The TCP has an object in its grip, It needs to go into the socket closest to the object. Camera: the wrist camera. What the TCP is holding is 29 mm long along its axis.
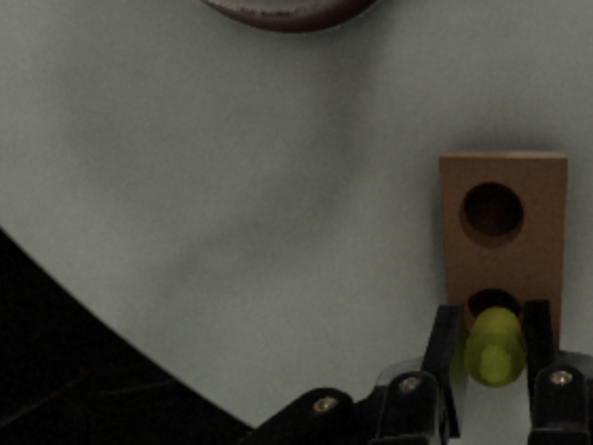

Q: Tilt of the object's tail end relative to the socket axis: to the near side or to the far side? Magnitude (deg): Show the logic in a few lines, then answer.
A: Leading end at x=497, y=328
20 mm back along its center line: x=495, y=354
If it were straight, that would be at x=494, y=353
The difference has a component of 0.9 px to the far side
At about 3.04 px/mm, that's 0.9 / 3.04 = 0.3 mm
Its tail end leans asin(0.3 / 20) = 1° that way, so its leading end points to the near side
Final answer: Far side, 1°

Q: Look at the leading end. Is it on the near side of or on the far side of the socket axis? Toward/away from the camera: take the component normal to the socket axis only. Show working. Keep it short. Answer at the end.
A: Leading end at x=497, y=328, socket at x=492, y=317
Gap along the axis ≈ 2.5 mm
Pushed straight in, it lands at x=497, y=325
Its miss has a component of 7.7 px to the far side
Scale that way ≈ 2.79 px/mm
Offset = 7.7 / 2.79 = 2.8 mm
Final answer: Far side

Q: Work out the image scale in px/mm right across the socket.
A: 3.0

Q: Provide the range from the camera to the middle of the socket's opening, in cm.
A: 17.9 cm

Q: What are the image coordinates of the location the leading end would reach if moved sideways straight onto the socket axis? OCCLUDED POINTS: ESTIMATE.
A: x=492, y=320

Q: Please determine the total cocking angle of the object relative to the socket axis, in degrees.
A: 1°
